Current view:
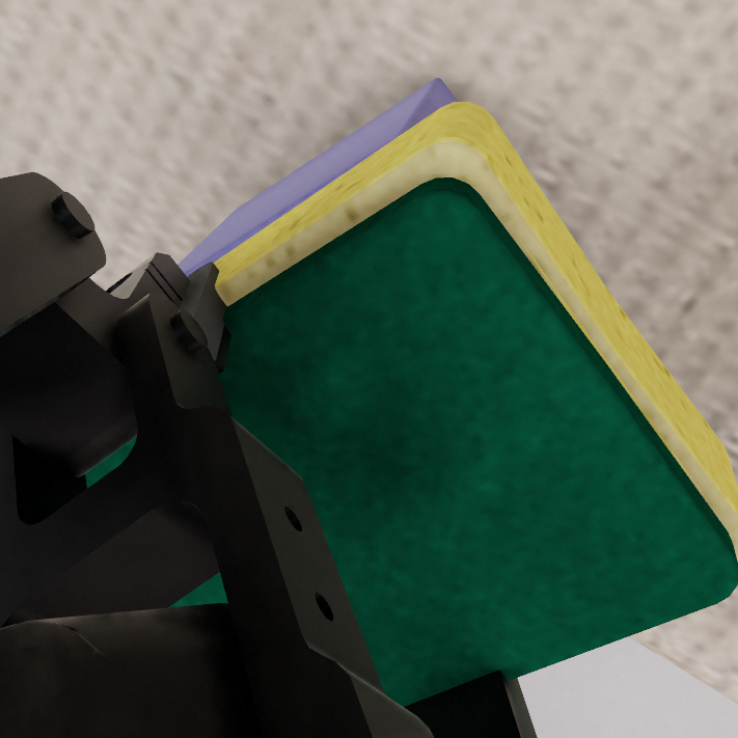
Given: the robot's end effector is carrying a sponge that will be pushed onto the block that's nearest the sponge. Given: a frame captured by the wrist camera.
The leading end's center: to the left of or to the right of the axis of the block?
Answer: right
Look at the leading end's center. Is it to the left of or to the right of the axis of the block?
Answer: right
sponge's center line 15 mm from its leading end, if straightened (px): (323, 474)
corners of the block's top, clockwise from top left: (131, 307), (413, 119), (616, 416), (322, 562)
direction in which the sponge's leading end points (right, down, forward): [0.22, -0.37, 0.90]
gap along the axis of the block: 36.9 mm
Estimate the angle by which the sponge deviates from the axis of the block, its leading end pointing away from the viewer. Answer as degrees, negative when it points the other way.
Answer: -4
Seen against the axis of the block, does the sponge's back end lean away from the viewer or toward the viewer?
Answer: away
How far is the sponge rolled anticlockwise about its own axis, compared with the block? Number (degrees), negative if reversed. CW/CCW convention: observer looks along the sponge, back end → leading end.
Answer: +1
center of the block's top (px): (364, 359)
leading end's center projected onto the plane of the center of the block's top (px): (374, 342)
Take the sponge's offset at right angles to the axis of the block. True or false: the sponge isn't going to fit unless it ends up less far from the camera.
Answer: False
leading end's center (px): (340, 428)
